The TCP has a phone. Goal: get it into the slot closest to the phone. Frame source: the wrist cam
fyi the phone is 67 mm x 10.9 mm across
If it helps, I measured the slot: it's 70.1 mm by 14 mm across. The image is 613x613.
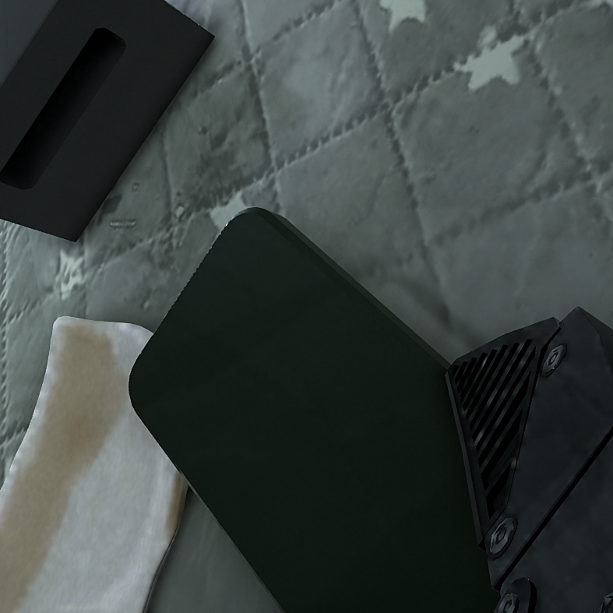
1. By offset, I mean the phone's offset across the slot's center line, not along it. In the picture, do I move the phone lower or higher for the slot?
Move it higher in the picture.

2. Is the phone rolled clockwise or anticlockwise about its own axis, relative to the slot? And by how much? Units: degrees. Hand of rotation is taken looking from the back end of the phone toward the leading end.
2 deg anticlockwise

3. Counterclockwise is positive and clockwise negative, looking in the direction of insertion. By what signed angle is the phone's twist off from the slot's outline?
+2°

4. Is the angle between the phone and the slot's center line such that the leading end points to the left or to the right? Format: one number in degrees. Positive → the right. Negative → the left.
-4

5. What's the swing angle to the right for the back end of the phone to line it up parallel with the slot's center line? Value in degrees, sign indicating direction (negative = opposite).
-4

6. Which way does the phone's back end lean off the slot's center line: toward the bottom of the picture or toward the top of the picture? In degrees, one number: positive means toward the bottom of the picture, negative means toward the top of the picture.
4

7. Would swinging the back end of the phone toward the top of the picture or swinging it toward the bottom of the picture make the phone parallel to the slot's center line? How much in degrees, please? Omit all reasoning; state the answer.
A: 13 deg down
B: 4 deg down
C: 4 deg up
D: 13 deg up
C
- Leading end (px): (190, 292)
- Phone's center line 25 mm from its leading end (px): (240, 348)
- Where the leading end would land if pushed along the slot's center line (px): (53, 124)
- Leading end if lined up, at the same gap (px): (202, 274)
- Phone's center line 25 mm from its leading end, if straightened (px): (233, 346)
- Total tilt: 6 deg
